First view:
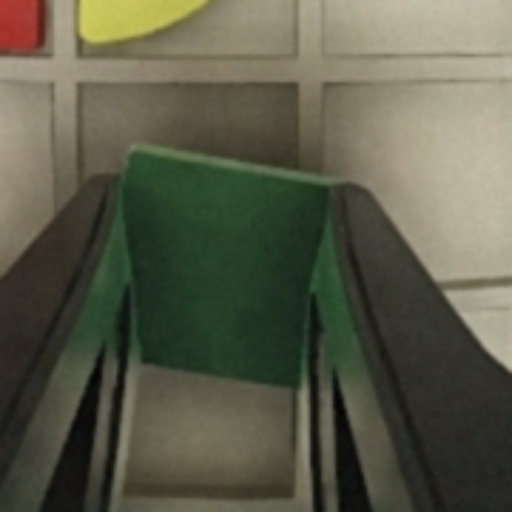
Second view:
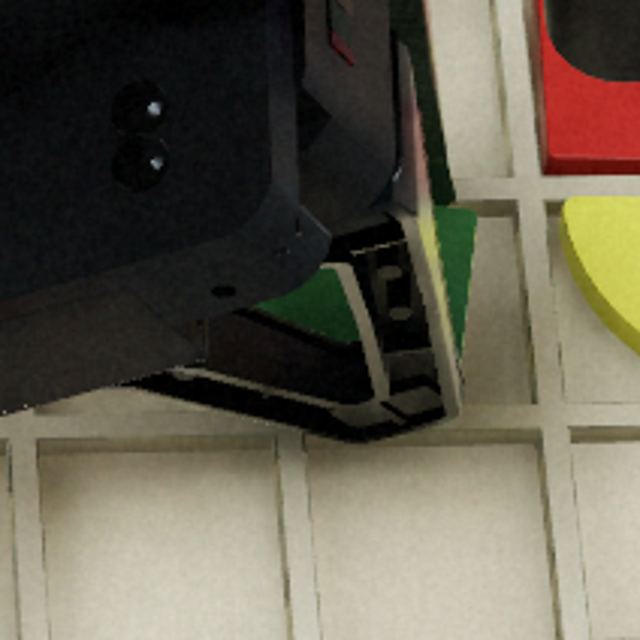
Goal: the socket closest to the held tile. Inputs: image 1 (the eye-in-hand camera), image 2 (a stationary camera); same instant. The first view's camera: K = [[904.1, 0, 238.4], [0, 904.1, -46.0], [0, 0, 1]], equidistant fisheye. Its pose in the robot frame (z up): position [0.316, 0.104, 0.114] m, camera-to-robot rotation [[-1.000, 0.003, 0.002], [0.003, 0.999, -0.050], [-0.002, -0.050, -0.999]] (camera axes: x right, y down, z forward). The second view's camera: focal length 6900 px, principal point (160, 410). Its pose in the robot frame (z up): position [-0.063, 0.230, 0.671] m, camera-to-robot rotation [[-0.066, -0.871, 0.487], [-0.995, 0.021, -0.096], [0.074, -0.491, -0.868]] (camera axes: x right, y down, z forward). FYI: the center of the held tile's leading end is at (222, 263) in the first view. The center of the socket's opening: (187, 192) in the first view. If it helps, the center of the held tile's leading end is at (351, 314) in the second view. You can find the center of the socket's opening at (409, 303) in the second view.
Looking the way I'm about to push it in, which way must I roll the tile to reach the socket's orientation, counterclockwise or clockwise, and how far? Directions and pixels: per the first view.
Counterclockwise, 11°.
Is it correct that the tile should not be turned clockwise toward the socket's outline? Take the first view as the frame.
Yes
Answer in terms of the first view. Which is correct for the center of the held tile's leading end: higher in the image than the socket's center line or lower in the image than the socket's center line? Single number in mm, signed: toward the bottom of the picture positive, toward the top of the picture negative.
7.4
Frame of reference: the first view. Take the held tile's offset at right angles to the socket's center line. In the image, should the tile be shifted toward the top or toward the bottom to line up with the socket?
Toward the top
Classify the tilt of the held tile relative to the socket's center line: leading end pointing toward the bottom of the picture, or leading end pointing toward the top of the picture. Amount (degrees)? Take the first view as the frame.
2° up
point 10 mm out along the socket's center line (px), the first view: (182, 211)
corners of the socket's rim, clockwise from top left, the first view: (77, 83), (297, 83), (296, 295), (82, 292)
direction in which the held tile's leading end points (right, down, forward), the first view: [0.00, 0.02, 1.00]
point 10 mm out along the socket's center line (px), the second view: (419, 258)
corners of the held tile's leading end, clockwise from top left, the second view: (252, 203), (475, 231), (453, 426), (226, 398)
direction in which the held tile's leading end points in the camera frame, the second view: [-0.04, 0.48, 0.87]
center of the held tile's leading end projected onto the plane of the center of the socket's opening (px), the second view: (347, 337)
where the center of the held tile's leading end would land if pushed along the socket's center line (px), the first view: (223, 251)
